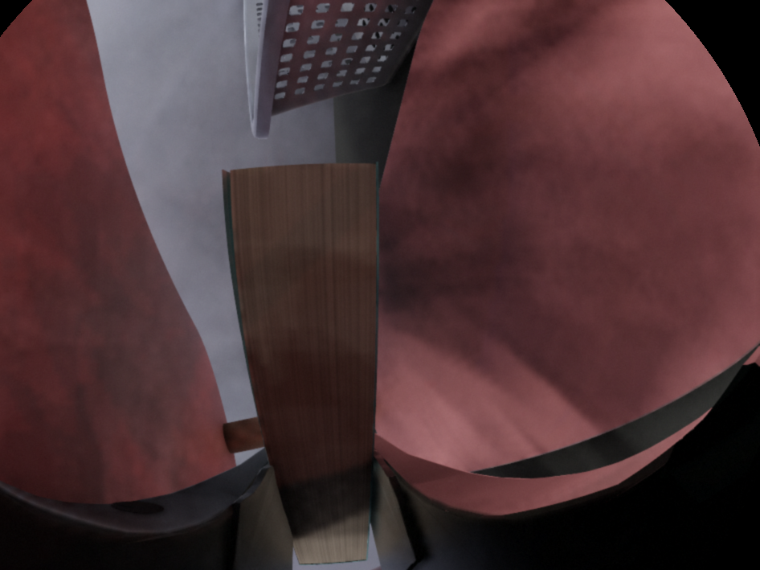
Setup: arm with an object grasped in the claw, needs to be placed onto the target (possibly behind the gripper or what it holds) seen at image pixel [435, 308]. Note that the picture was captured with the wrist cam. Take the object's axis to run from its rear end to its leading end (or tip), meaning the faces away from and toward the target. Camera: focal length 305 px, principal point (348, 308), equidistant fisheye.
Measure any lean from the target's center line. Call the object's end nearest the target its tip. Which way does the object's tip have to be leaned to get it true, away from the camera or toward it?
Away
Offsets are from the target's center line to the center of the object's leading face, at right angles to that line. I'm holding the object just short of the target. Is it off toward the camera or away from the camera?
It's off away from the camera.
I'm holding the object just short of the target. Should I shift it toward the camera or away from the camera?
I should shift it toward the camera.
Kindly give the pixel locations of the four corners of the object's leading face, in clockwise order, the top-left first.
(327, 201), (378, 161), (367, 560), (332, 342)
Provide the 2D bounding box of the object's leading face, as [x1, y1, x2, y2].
[327, 161, 378, 560]
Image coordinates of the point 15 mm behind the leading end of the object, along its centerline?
(311, 316)
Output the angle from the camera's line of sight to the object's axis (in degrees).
86°
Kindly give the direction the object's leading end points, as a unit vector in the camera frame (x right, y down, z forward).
[0.99, -0.05, 0.10]
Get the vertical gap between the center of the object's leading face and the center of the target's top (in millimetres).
49.8 mm
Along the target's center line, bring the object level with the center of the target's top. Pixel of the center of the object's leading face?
(419, 297)
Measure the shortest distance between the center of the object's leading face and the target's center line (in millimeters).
16.9 mm
